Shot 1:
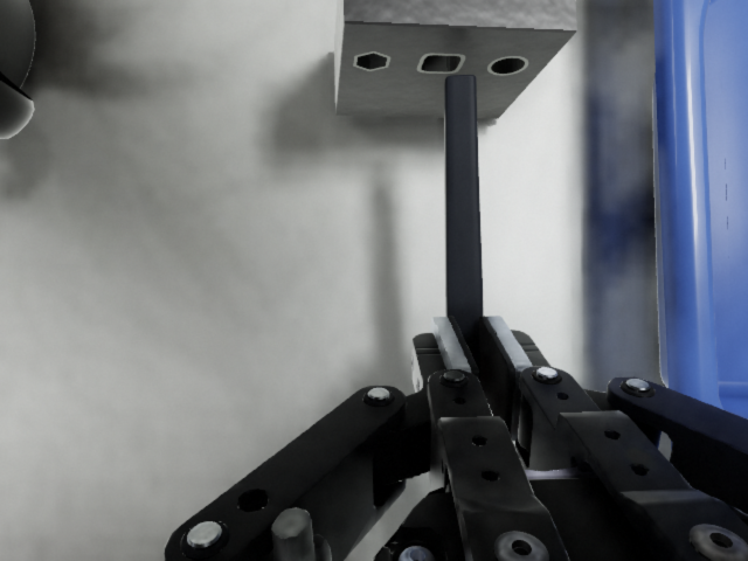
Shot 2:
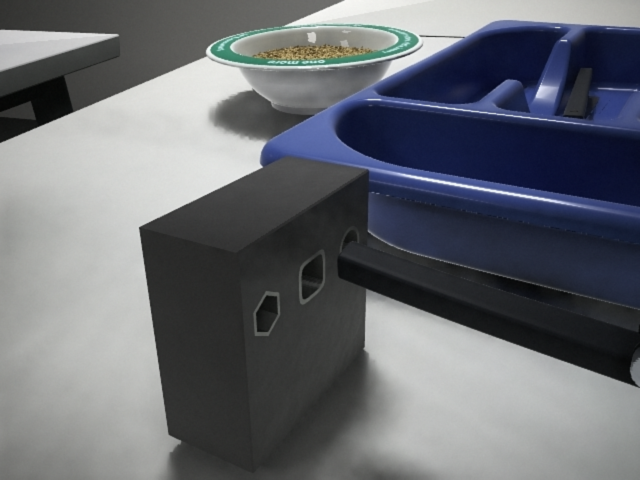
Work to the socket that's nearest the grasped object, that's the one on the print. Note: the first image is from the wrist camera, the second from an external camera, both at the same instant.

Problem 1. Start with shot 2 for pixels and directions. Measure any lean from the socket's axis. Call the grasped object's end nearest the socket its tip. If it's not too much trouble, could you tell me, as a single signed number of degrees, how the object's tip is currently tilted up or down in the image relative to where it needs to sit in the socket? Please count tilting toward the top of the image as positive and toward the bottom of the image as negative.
+4°

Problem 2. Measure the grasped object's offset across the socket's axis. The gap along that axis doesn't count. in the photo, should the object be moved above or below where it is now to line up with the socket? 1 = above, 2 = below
2

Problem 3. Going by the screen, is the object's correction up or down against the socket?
The correction is down on the screen.

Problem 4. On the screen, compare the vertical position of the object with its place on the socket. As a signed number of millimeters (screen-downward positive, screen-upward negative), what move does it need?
+7.0 mm

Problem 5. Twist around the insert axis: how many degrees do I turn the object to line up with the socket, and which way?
9°, clockwise

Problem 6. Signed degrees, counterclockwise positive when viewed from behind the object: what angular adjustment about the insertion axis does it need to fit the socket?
-9

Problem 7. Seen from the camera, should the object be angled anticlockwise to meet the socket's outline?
No

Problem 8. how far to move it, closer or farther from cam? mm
closer, 1.2 mm

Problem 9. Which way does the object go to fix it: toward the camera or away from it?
Toward the camera, 1.2 mm.

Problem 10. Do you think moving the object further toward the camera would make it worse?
No

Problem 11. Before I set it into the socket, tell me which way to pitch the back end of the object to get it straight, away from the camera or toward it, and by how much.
Toward the camera by 3°
